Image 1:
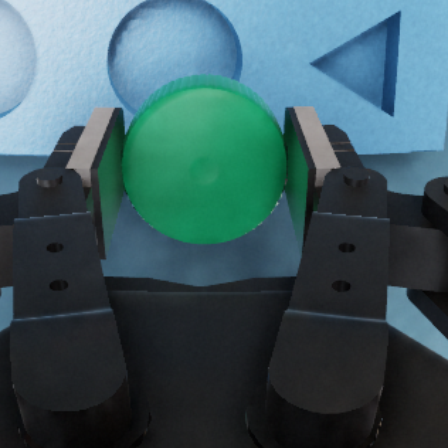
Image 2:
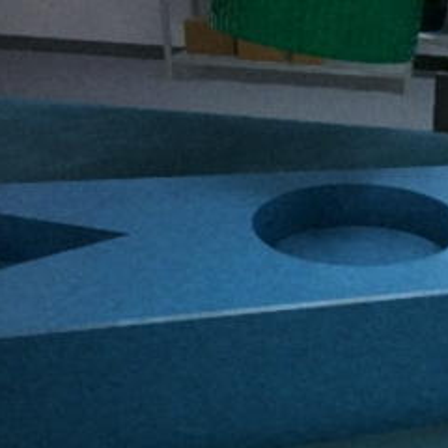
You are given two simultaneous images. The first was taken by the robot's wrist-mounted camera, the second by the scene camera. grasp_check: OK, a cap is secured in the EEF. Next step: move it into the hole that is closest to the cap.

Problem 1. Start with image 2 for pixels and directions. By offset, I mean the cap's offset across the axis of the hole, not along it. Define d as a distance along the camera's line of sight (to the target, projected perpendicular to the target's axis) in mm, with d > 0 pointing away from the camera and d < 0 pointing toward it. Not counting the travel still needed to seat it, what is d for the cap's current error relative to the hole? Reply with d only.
17.9

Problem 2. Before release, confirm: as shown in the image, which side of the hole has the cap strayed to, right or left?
Left

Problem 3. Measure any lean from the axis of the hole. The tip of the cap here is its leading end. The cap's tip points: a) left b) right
a

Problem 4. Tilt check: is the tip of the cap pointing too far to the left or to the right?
left
